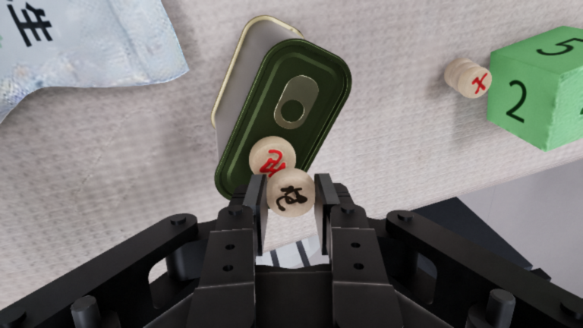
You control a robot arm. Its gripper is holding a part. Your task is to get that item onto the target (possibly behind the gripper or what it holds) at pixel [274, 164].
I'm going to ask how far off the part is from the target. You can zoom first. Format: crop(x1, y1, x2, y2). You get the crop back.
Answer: crop(230, 90, 360, 220)
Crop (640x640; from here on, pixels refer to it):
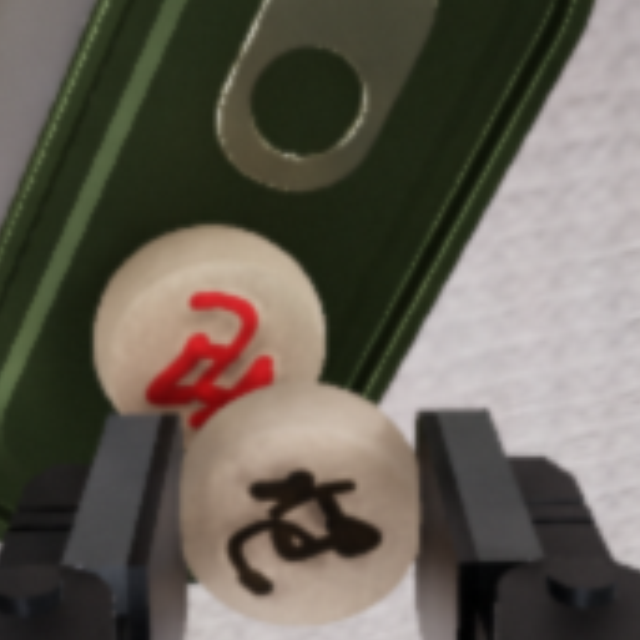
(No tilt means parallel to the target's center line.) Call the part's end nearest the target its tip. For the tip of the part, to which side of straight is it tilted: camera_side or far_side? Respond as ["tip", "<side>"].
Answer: ["tip", "far_side"]
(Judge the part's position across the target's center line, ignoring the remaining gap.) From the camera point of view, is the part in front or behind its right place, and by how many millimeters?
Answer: Behind, 8 mm
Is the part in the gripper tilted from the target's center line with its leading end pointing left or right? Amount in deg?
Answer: Right, 11 deg
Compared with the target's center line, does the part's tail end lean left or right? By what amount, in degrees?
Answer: Left, 11 deg
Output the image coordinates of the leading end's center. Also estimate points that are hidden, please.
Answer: [299, 477]
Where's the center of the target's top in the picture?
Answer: [218, 363]
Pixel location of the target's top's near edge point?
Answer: [182, 271]
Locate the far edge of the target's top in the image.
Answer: [252, 448]
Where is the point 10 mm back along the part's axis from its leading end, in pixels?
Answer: [301, 535]
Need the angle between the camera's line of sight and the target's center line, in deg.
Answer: 32 deg
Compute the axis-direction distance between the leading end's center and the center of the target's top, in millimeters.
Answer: 13 mm
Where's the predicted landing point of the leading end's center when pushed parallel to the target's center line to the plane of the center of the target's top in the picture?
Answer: [272, 411]
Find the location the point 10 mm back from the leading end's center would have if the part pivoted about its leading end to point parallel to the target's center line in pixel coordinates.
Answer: [323, 535]
